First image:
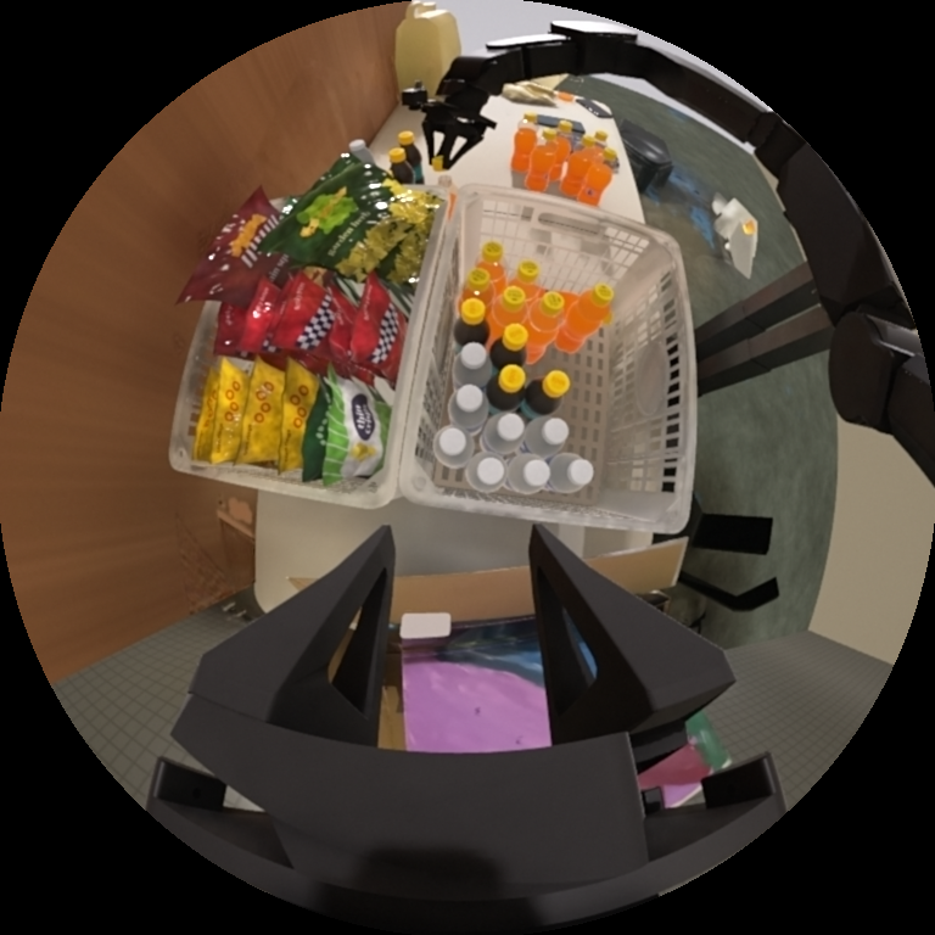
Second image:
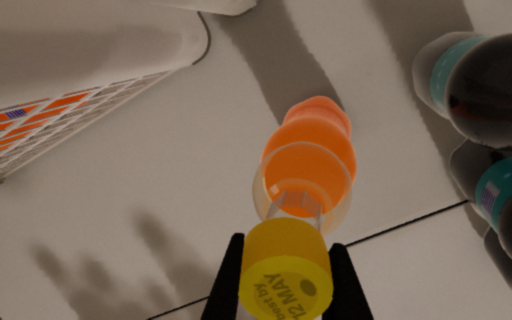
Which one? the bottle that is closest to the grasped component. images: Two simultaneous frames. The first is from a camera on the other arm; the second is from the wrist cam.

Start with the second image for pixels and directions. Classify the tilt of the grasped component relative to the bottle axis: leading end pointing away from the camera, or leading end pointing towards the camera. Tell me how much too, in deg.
Towards, 6°
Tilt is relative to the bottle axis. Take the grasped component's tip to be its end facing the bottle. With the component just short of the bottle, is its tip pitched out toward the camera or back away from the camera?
Out toward the camera
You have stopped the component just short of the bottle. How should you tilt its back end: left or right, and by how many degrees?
Left, 11°
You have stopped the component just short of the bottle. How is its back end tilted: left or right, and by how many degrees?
Right, 11°
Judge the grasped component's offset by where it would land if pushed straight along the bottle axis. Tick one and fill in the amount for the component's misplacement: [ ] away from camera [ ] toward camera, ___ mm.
Toward camera, 5 mm
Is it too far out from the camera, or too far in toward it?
Too far in toward the camera, 5 mm.
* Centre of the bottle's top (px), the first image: [444, 178]
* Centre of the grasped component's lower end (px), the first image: [442, 168]
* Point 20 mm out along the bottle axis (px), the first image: [444, 169]
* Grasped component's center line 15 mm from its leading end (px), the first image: [441, 160]
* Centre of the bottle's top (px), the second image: [292, 229]
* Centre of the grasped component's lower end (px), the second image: [284, 251]
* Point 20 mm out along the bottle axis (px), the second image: [285, 257]
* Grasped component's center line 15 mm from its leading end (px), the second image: [285, 285]
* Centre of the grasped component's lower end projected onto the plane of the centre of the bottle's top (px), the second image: [292, 216]
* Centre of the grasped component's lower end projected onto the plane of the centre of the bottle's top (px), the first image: [442, 179]
